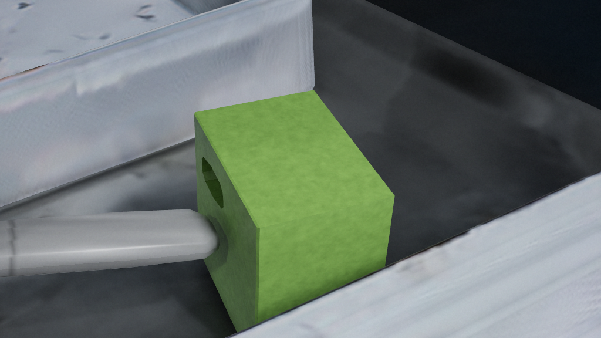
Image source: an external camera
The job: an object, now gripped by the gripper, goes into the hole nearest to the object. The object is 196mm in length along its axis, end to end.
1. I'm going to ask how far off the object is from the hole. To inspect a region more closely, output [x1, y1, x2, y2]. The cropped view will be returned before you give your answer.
[20, 18, 340, 338]
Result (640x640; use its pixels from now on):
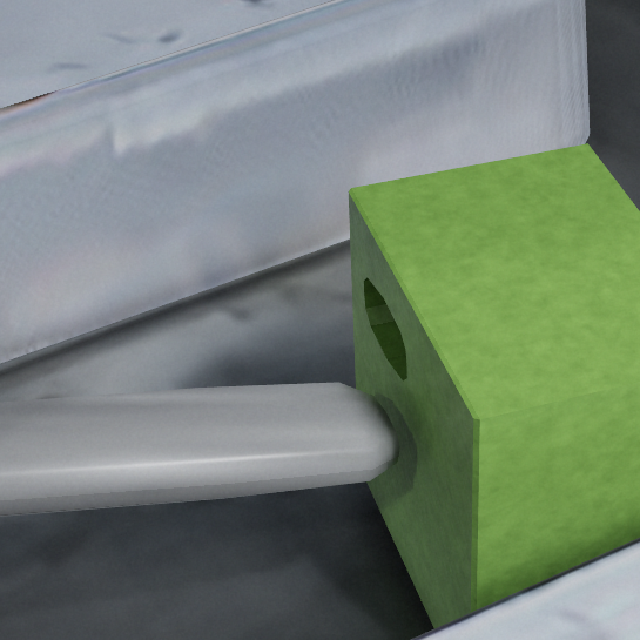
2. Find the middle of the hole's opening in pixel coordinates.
(384, 328)
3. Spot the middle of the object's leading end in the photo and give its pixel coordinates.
(389, 428)
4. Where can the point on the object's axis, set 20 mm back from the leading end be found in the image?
(258, 438)
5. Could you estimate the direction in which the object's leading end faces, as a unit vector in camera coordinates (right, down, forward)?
[0.90, -0.04, 0.44]
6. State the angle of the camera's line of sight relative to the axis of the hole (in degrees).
77
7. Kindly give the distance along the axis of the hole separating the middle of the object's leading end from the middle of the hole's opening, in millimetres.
3
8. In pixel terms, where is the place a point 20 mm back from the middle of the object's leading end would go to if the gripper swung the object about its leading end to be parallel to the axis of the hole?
(257, 459)
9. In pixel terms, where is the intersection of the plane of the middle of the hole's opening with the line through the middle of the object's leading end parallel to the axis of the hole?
(408, 424)
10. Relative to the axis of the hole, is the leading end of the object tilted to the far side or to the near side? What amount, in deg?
8° to the far side
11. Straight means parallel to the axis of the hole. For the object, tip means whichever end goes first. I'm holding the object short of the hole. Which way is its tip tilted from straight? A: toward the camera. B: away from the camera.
B
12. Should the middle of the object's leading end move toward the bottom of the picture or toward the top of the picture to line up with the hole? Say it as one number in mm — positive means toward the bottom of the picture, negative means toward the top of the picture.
-15
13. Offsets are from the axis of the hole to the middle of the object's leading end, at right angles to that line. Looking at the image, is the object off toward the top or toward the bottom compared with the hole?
It's off toward the bottom of the image.
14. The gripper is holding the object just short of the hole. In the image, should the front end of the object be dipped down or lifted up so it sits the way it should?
up
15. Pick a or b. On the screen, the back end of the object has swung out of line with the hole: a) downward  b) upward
b
